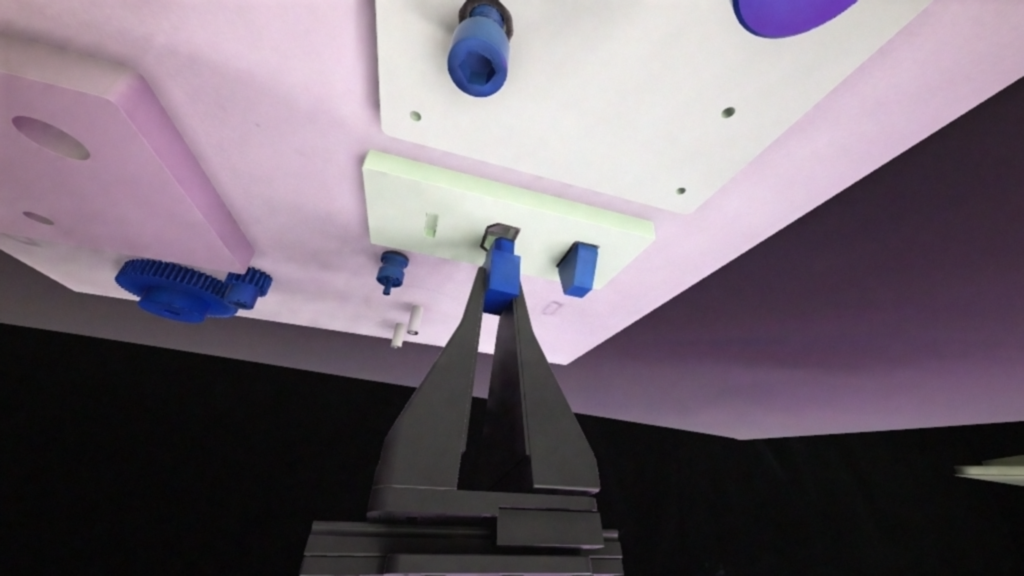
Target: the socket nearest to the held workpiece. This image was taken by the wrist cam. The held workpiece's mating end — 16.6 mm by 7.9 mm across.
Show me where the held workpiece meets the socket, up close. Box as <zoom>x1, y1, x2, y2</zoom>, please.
<zoom>450, 210, 570, 330</zoom>
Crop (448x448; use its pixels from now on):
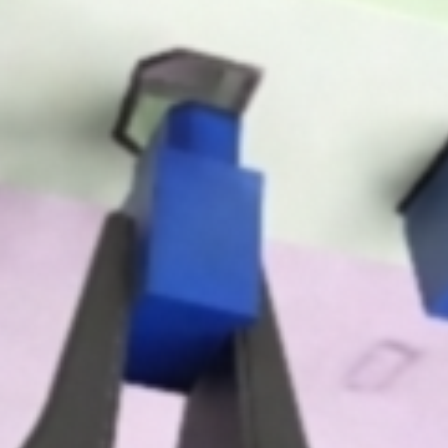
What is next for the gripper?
Turn the held workpiece 5.6 deg anticlockwise, as seen from its back end. Then push it straight in.
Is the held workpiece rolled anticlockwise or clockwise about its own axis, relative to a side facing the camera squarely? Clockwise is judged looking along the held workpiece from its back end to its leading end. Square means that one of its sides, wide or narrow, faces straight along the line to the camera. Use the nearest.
clockwise
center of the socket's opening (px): x=181, y=112
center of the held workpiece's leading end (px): x=183, y=144
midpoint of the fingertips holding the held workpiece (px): x=175, y=257
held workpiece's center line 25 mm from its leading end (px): x=168, y=336
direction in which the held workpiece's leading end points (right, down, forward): [0.04, -0.87, 0.49]
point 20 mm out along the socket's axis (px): x=166, y=261
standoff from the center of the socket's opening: 4.3 mm
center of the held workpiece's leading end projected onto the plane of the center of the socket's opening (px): x=186, y=114
